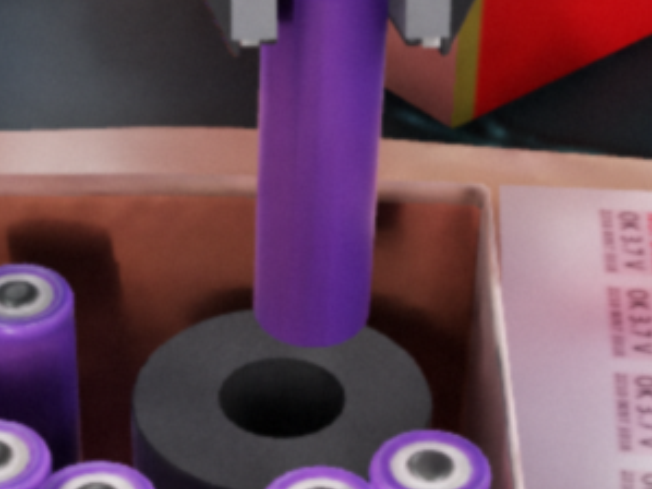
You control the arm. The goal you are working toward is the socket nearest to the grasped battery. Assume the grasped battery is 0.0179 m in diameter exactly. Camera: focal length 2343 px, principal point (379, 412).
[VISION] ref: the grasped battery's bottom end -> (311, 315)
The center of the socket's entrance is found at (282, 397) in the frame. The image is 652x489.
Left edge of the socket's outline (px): (217, 395)
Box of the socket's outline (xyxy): [218, 357, 345, 438]
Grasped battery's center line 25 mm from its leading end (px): (317, 182)
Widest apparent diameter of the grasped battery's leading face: 115 px
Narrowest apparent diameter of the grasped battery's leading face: 69 px
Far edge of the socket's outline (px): (283, 357)
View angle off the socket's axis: 51 degrees
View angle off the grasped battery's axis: 53 degrees
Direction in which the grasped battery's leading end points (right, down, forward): [-0.06, 0.78, 0.63]
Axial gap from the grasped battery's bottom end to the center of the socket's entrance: 1.8 cm
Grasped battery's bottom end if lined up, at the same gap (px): (283, 307)

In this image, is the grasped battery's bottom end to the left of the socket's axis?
No

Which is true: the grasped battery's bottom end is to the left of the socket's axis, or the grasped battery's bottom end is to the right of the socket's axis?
Right

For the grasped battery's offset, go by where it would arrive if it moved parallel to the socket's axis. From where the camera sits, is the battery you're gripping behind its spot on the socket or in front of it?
In front

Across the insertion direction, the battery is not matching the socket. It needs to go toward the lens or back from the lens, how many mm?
Back from the lens, 2 mm.

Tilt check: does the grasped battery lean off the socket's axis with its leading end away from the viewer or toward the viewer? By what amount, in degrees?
1 degree toward

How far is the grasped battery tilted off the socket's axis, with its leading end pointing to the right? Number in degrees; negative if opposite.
-1
